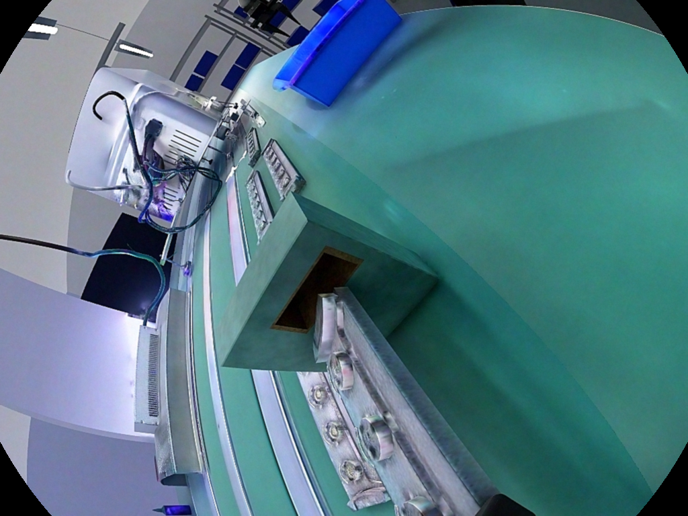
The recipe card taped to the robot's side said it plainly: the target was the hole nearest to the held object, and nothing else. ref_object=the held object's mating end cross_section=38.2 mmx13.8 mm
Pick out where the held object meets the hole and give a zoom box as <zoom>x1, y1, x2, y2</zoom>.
<zoom>130, 116, 530, 516</zoom>
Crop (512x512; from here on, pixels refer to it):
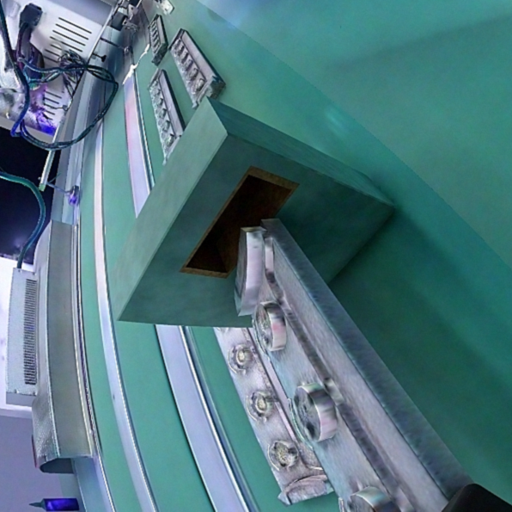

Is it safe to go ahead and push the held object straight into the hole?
No. Tilt the held object's back end 13 degrees away from the camera, pivoting on its leading end. Turn it 24 degrees clockwise, as seen from its back end. Move the held object 1.50 cm towards the camera. Then slide it straight in.

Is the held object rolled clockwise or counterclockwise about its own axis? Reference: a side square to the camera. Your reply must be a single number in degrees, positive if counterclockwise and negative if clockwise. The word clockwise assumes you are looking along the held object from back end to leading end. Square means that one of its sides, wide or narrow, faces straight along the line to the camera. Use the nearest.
-26
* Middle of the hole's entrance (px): (236, 230)
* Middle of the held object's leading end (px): (254, 264)
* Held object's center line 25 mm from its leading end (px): (278, 311)
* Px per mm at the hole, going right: 2.9
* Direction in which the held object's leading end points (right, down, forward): [-0.35, -0.41, 0.84]
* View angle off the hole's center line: 49 degrees
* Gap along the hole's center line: 0.55 cm
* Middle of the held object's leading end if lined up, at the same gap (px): (241, 241)
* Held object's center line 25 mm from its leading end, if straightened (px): (281, 319)
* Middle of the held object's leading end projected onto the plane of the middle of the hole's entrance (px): (249, 253)
